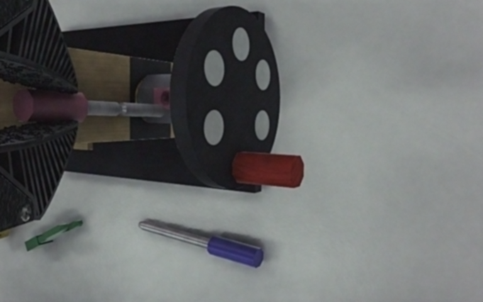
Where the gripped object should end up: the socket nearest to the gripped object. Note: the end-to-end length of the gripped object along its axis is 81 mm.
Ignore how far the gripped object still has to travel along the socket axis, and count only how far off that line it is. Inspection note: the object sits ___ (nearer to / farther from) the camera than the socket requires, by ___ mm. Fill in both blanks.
Nearer to, 1.8 mm

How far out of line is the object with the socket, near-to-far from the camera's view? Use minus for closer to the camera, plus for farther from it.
-1.8 mm

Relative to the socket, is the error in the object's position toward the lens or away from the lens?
Toward the lens

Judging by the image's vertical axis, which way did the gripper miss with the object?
Down

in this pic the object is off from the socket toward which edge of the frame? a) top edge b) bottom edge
b
